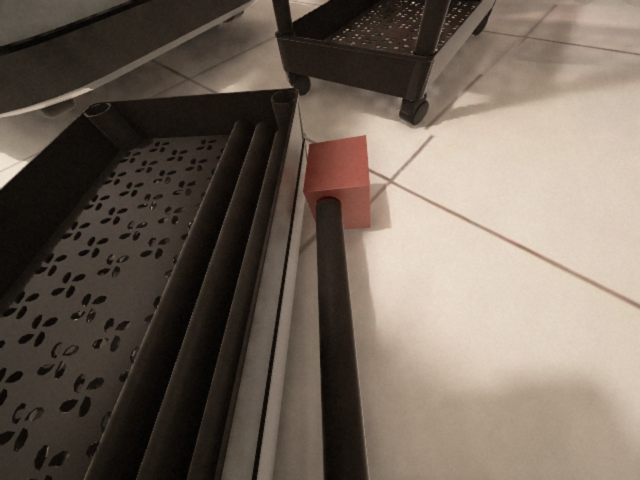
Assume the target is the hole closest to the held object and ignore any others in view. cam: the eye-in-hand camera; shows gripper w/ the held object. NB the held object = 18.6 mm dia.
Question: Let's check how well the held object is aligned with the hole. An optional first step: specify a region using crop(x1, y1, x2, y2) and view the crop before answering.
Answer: crop(250, 150, 390, 290)
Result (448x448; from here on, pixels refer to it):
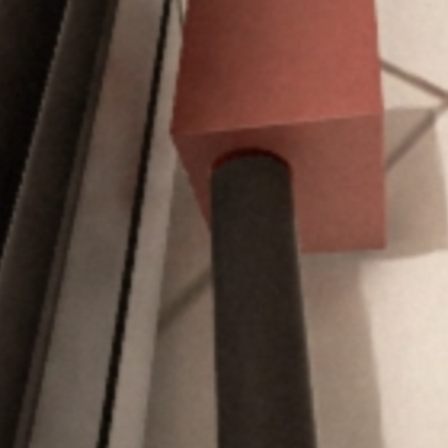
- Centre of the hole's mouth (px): (250, 176)
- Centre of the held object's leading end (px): (250, 182)
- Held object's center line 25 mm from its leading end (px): (256, 277)
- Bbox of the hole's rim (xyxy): [208, 147, 294, 203]
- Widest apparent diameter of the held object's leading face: 83 px
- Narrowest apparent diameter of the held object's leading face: 51 px
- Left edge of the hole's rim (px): (207, 174)
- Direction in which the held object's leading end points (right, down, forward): [-0.03, -0.87, 0.49]
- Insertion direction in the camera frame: [0.06, -0.86, 0.50]
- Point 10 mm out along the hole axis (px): (249, 211)
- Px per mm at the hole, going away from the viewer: 2.7
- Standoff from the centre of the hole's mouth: 5.3 mm
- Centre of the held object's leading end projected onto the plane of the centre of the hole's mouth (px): (251, 164)
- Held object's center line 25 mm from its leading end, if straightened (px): (245, 276)
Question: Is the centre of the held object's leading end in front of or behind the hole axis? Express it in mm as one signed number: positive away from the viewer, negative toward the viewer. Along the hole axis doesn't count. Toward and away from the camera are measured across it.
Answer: -4.5
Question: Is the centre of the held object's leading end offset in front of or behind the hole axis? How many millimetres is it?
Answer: In front, 4.5 mm
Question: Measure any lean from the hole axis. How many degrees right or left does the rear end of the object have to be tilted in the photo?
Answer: 5.4° left.
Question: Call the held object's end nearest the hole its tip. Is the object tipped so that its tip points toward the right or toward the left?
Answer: Its tip points toward the left.
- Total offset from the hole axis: 4.5 mm
